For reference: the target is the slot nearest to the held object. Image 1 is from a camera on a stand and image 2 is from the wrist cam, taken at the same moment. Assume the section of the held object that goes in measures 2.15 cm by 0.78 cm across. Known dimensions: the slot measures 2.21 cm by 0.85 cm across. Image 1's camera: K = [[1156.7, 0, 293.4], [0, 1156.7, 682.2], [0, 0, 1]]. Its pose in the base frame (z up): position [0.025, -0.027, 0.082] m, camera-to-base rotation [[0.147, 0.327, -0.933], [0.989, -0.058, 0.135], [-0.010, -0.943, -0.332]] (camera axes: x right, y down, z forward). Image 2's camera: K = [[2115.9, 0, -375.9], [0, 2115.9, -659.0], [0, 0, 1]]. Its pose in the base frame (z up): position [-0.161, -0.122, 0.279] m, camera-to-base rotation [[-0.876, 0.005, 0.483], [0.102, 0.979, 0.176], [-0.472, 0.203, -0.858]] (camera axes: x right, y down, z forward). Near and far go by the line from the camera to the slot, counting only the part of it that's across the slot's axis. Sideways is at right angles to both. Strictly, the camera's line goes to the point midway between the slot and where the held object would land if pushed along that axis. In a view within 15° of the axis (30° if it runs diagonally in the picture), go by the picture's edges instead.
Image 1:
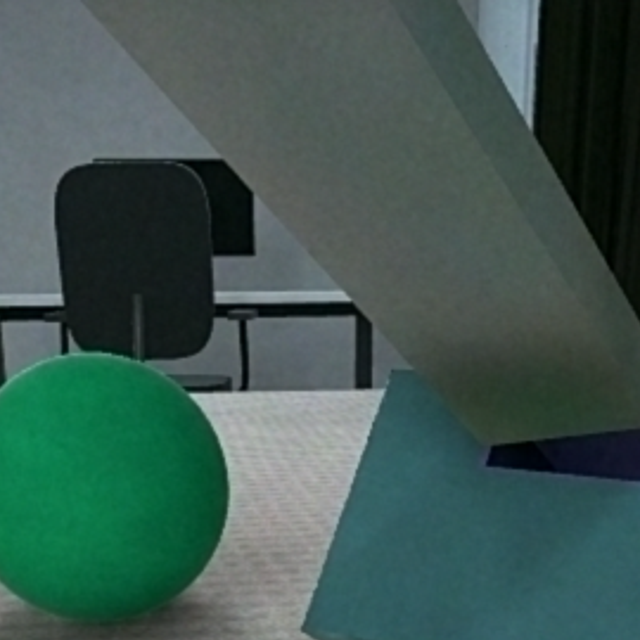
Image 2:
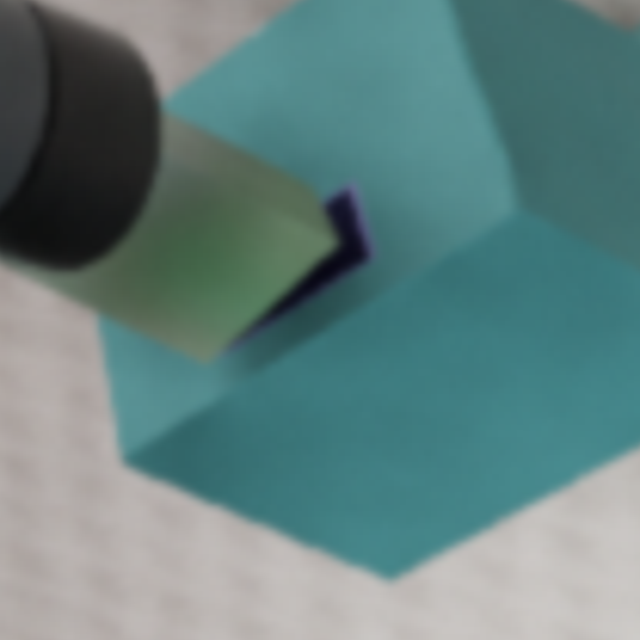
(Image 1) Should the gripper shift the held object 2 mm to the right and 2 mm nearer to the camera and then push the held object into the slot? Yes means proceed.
No. That move goes the wrong way. Twist the held object 11 degrees clockwise, as seen from its rear end. Move the held object 2 mm to the left and 2 mm nearer to the camera. Then guide it straight in.
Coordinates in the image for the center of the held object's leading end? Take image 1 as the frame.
(570, 407)
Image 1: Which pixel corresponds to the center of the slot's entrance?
(575, 442)
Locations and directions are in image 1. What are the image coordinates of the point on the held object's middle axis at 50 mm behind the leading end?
(367, 128)
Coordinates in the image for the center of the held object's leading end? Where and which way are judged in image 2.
(260, 276)
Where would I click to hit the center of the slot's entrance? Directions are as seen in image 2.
(286, 269)
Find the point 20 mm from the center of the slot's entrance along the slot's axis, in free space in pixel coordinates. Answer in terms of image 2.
(151, 204)
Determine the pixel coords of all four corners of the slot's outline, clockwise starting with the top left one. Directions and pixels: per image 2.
(209, 280), (349, 187), (369, 257), (224, 350)
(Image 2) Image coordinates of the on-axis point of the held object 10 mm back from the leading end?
(193, 242)
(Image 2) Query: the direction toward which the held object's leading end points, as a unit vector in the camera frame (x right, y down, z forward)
[0.82, 0.49, 0.29]
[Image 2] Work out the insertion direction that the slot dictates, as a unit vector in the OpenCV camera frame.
[0.82, 0.49, 0.29]
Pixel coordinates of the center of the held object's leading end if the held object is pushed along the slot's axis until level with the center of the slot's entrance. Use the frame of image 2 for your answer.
(290, 290)
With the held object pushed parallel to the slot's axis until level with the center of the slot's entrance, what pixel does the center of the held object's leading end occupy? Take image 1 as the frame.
(582, 424)
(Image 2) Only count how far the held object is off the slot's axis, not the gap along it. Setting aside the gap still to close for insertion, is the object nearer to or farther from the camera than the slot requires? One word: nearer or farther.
nearer
